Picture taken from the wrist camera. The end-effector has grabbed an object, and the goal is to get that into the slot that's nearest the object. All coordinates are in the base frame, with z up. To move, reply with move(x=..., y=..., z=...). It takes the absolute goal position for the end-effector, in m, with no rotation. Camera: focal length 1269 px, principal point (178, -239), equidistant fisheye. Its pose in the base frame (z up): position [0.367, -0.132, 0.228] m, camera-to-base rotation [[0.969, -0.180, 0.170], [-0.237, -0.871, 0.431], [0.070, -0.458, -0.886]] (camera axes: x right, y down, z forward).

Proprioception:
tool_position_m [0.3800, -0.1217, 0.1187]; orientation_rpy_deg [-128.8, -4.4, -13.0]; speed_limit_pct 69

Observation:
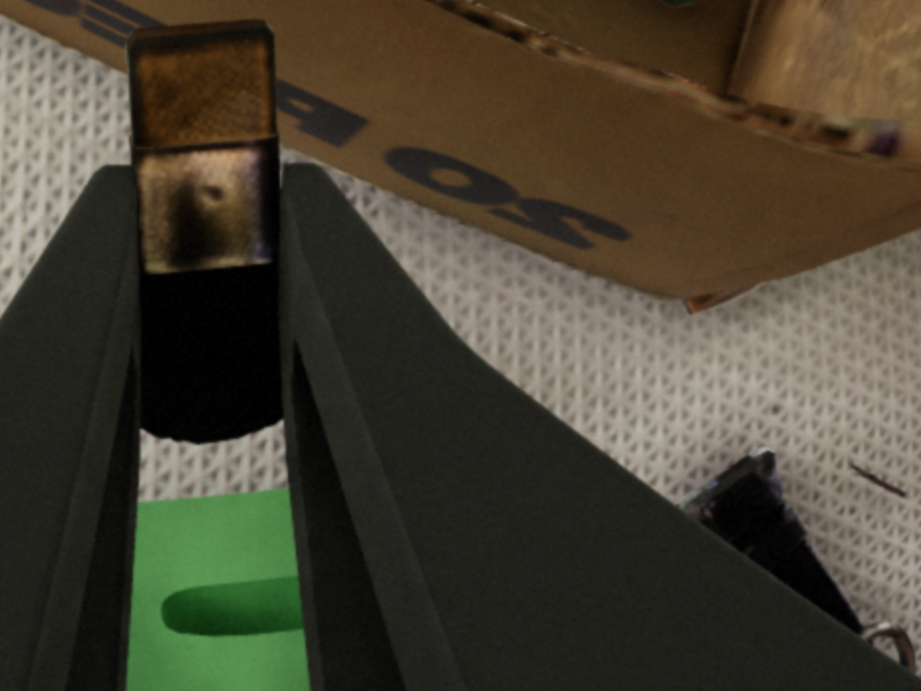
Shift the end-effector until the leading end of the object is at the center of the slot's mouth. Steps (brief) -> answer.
Now at [0.3800, -0.1217, 0.1187]
Move by [0.0022, -0.0213, -0.0156]
x: 0.3800 + 0.0022 = 0.3822
y: -0.1217 - 0.0213 = -0.1430
z: 0.1187 - 0.0156 = 0.1031
So: move(x=0.3822, y=-0.1430, z=0.1031)
